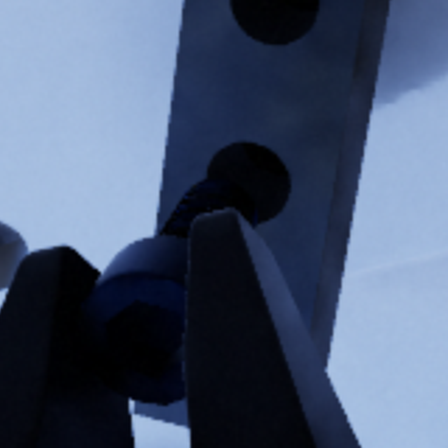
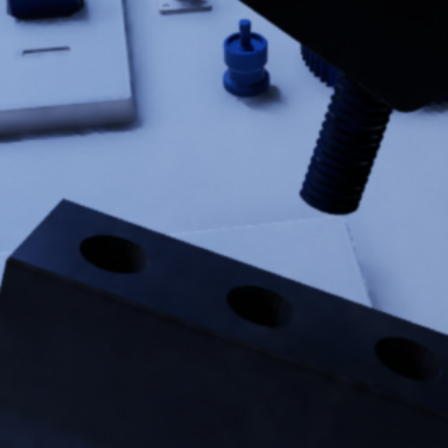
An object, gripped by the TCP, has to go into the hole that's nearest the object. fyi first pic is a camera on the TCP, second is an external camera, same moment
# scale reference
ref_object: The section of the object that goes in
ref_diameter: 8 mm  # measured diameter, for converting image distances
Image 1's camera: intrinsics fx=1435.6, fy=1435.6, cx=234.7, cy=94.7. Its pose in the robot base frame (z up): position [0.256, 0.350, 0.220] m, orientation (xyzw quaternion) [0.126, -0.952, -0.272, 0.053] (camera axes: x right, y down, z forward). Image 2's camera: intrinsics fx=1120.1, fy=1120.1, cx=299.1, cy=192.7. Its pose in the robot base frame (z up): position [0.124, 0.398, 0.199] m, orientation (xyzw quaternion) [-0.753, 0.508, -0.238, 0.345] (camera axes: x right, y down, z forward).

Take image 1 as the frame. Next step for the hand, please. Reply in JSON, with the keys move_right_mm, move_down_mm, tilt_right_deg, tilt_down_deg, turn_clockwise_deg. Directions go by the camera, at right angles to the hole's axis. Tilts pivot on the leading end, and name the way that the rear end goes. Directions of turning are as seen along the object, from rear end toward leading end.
{"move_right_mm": -1.7, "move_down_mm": 3.9, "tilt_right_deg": -3, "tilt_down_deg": -1, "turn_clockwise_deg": 0}
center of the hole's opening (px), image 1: (247, 183)
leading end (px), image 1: (219, 213)
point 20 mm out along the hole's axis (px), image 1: (201, 249)
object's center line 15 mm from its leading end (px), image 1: (184, 274)
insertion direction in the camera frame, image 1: [0.24, -0.28, 0.93]
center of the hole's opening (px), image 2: (261, 305)
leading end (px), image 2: (328, 200)
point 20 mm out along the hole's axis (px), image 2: (302, 182)
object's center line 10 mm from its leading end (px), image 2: (351, 134)
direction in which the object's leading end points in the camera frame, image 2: [-0.28, 0.85, 0.45]
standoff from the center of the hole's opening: 19.4 mm
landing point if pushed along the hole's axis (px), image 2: (287, 319)
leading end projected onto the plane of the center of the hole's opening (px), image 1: (262, 152)

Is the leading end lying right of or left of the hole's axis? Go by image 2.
right
